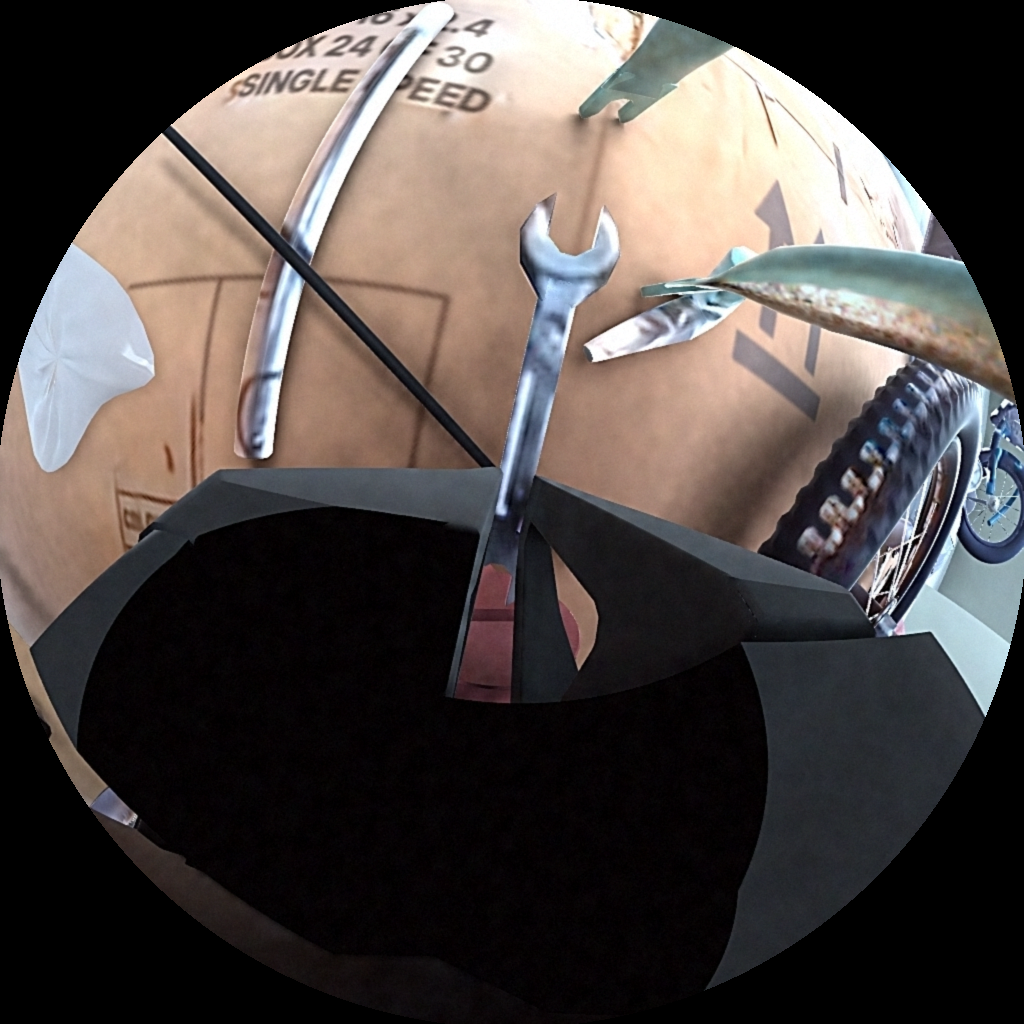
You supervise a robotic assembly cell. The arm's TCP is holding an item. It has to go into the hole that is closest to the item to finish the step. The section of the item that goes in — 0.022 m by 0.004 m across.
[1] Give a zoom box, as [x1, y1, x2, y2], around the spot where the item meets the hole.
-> [270, 300, 660, 690]
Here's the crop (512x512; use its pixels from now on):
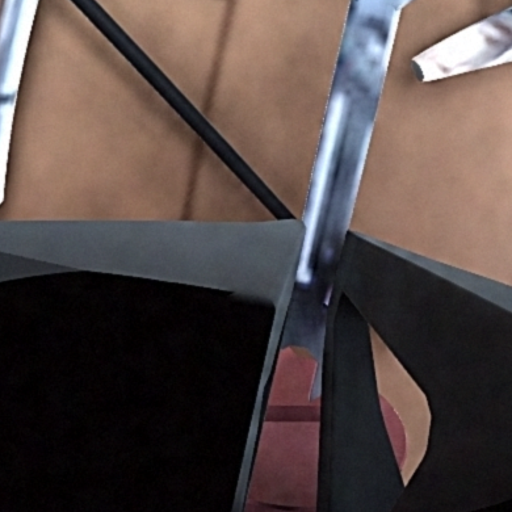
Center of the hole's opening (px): [284, 413]
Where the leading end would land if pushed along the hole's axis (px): [284, 405]
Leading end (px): [286, 395]
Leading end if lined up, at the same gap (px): [286, 403]
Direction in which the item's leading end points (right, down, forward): [-0.21, 0.89, 0.41]
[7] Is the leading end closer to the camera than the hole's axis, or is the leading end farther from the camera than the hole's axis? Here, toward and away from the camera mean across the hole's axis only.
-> Farther
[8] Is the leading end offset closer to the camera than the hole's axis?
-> No
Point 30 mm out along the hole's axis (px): [307, 294]
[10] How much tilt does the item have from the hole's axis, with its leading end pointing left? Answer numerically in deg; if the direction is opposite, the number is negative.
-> +1
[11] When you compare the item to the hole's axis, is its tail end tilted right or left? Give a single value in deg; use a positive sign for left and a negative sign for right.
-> -1
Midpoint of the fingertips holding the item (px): [317, 256]
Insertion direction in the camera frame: [-0.19, 0.93, 0.32]
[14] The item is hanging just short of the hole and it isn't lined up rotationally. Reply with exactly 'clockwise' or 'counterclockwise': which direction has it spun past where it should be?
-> clockwise
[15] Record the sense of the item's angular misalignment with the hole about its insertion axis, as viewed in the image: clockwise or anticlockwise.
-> clockwise
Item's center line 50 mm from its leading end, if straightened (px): [328, 180]
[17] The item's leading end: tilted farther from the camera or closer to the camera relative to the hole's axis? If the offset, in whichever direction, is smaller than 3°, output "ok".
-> Farther
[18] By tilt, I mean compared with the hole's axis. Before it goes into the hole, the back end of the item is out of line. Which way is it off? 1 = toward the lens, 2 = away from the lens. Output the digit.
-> 1
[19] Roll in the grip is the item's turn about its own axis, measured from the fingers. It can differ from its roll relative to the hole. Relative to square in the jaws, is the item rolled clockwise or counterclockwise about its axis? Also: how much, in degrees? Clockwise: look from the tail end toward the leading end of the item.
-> Counterclockwise, 1°
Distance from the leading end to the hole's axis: 3.4 mm
